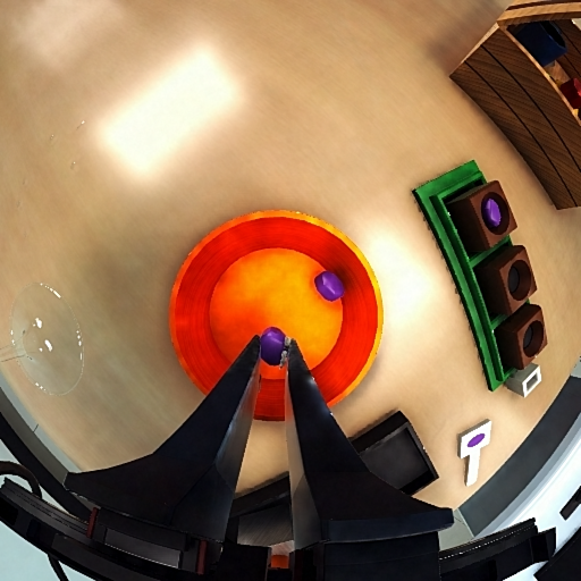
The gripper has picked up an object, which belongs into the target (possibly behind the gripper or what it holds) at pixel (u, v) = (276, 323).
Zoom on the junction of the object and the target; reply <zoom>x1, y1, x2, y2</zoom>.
<zoom>70, 150, 430, 510</zoom>
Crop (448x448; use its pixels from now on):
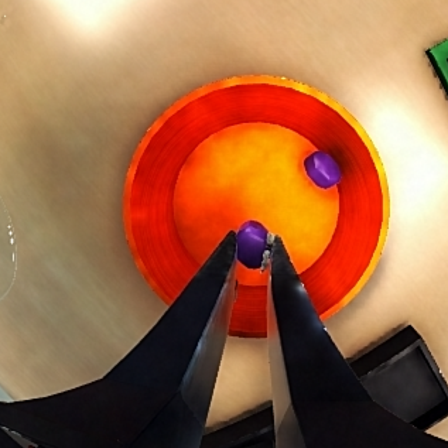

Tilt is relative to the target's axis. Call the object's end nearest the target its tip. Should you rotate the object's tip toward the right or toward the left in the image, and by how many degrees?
Toward the left, 5°

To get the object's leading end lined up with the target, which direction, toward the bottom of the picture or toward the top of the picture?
up

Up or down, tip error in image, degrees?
Up 8°

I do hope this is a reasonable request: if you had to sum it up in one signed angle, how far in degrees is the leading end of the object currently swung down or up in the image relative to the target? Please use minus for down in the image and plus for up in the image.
+8°

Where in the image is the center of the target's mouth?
(257, 216)

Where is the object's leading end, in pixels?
(253, 239)

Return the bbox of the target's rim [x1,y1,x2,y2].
[131, 84, 381, 331]

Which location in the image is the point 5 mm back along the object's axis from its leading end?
(252, 245)

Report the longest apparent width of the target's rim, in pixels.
251

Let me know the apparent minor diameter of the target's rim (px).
245

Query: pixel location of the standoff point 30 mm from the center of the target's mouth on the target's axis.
(259, 238)

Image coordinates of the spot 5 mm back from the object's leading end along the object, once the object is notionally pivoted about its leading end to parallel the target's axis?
(253, 243)

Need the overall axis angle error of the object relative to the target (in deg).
9
